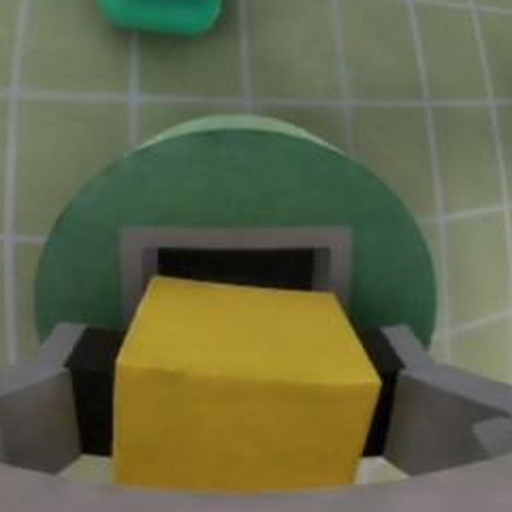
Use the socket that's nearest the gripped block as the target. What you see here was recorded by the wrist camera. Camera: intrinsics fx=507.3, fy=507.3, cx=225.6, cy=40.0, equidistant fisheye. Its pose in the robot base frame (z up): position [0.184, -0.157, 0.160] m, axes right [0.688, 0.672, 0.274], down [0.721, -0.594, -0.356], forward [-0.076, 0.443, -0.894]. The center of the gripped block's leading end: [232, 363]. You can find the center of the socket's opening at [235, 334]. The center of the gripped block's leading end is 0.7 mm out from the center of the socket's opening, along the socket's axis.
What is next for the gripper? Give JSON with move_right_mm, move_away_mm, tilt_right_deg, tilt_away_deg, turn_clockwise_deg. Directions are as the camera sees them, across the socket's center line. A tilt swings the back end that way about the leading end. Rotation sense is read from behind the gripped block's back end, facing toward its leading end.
{"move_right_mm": 0.4, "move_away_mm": -6.4, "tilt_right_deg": 0, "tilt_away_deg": 0, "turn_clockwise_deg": -6}
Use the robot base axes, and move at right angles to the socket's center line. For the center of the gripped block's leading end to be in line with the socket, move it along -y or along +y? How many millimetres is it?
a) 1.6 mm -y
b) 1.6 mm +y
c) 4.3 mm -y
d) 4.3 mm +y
d
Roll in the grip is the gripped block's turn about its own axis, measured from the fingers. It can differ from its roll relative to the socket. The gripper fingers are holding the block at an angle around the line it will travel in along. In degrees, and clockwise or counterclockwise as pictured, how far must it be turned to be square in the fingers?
6 degrees, counterclockwise
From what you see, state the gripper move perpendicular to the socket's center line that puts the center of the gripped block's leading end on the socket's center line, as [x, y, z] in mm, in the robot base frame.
[-4.4, 4.3, 1.9]
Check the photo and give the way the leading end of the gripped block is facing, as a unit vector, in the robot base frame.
[0.01, 0.40, -0.92]
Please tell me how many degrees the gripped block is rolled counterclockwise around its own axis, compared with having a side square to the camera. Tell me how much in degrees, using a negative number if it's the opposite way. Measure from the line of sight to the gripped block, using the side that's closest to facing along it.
-6
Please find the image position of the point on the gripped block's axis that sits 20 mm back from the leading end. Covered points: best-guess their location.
[231, 422]
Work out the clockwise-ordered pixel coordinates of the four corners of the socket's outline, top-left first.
[140, 245], [332, 246], [321, 403], [147, 402]
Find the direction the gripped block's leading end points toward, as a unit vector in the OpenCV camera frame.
[0.02, 0.10, 1.00]
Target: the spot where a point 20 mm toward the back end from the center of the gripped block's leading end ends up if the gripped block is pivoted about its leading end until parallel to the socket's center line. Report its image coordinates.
[232, 423]
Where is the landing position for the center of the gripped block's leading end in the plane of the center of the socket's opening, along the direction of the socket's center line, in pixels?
[232, 361]
